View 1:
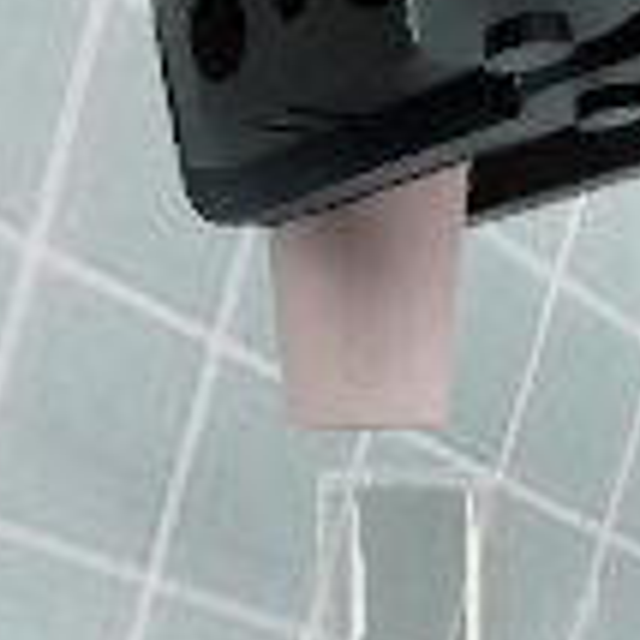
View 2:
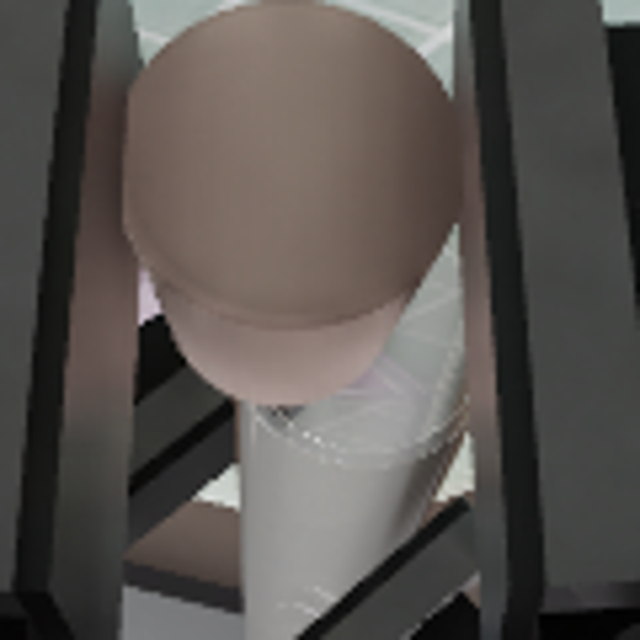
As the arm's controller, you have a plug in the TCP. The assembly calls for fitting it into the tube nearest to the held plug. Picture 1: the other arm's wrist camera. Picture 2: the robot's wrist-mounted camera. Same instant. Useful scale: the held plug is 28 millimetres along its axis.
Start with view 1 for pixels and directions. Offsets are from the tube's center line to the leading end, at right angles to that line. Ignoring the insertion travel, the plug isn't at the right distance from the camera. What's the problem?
It's too close to the camera.
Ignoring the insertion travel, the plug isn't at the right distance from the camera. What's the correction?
Move it farther from the camera.
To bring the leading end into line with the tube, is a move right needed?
yes
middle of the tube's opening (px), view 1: (413, 473)
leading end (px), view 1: (365, 427)
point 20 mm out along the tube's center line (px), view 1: (414, 258)
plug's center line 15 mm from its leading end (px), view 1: (365, 259)
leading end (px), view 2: (280, 299)
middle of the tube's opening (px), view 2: (366, 330)
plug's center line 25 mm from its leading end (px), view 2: (288, 171)
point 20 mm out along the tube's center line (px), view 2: (383, 240)
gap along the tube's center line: 4.5 mm
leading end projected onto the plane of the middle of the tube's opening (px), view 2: (279, 317)
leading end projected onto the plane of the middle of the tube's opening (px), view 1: (366, 475)
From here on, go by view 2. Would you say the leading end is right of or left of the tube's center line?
left
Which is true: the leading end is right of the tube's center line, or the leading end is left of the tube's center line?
left
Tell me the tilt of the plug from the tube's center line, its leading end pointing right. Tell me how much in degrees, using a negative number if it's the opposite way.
0
